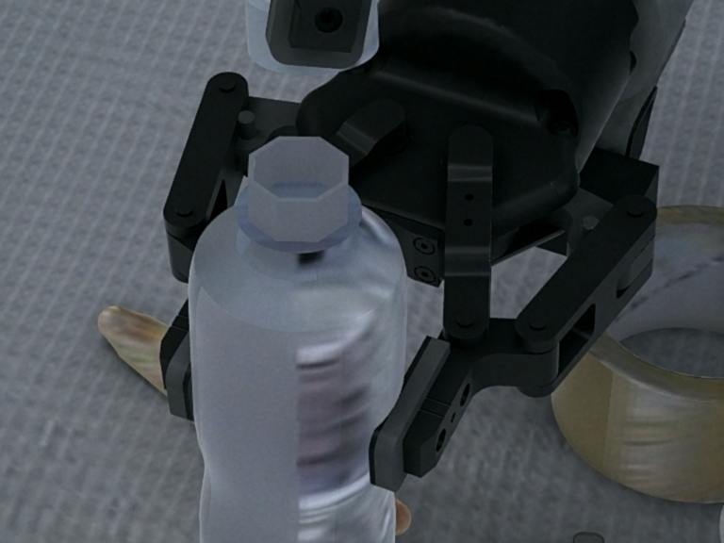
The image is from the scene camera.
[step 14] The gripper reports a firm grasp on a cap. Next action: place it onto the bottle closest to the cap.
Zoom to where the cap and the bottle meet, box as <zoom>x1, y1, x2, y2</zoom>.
<zoom>180, 0, 500, 320</zoom>
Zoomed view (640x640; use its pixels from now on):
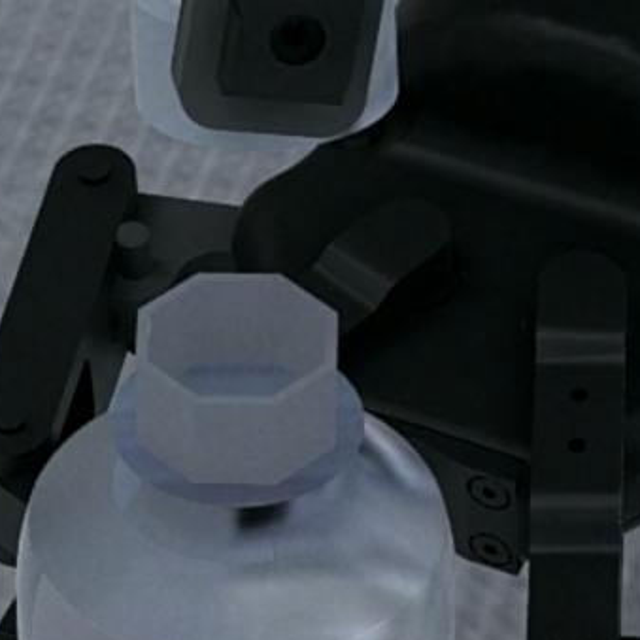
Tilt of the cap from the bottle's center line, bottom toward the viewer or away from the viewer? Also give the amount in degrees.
Toward, 13 degrees
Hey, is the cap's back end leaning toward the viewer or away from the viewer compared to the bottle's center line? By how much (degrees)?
Away, 13 degrees
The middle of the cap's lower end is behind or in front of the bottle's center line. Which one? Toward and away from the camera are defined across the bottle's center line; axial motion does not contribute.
Behind
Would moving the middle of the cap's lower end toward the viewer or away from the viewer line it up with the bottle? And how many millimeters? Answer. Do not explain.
Toward, 14.0 mm
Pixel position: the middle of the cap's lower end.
[266, 93]
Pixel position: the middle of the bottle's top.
[237, 336]
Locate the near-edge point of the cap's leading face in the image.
[265, 150]
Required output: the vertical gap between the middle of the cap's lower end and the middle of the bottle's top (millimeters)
26.3 mm
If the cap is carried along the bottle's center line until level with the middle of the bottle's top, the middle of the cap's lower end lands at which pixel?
[265, 263]
